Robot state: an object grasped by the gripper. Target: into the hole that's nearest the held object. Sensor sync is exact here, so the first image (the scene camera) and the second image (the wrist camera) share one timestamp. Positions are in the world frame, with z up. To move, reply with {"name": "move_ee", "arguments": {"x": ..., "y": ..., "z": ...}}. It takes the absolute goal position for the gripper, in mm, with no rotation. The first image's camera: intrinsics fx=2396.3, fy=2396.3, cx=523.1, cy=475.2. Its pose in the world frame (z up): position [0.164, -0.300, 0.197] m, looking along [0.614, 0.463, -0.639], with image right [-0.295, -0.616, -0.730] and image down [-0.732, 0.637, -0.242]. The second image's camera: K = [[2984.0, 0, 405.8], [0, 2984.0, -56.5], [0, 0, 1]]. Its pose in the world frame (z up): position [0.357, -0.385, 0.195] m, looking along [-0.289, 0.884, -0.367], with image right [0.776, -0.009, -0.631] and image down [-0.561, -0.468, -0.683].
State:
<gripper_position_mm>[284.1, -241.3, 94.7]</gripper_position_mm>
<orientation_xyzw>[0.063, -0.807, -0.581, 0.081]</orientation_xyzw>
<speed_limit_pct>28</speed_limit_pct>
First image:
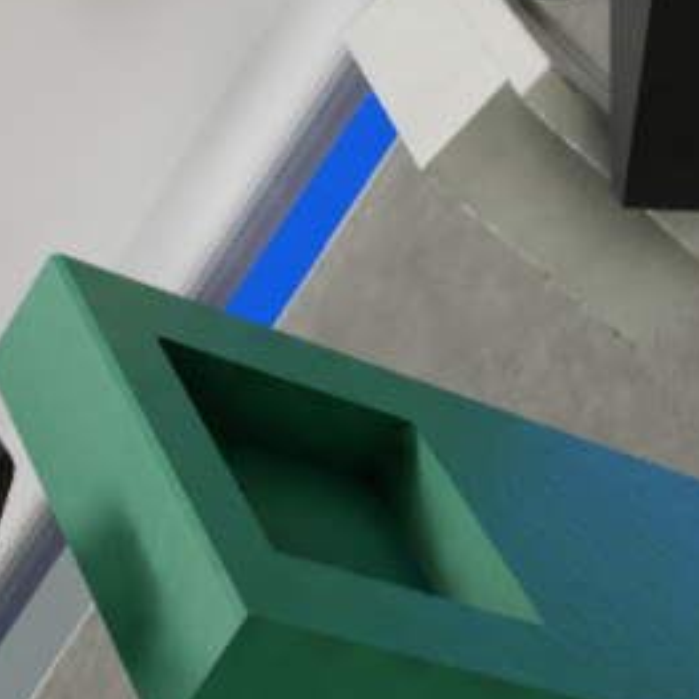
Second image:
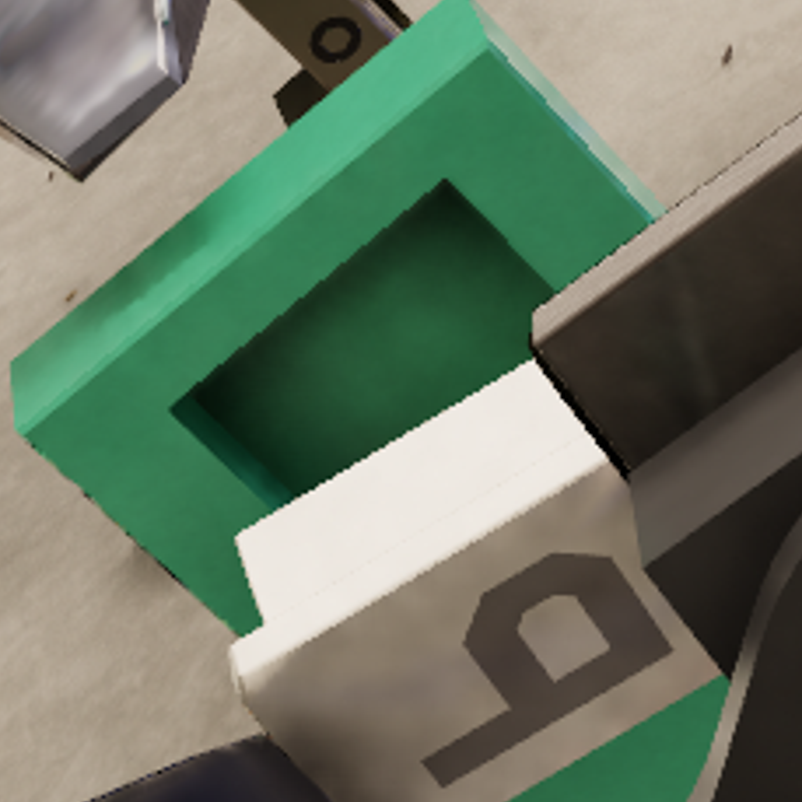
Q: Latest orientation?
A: [0.063, -0.807, -0.581, 0.081]
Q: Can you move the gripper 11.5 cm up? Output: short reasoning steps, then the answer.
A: Now at [284.1, -241.3, 94.7]
Move by [0.0, 0.0, 115.0]
x: 284.1 + 0.0 = 284.1
y: -241.3 + 0.0 = -241.3
z: 94.7 + 115.0 = 209.7
Answer: {"name": "move_ee", "arguments": {"x": 284.1, "y": -241.3, "z": 209.7}}
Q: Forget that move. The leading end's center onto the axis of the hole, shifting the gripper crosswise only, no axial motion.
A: {"name": "move_ee", "arguments": {"x": 282.7, "y": -241.6, "z": 91.4}}
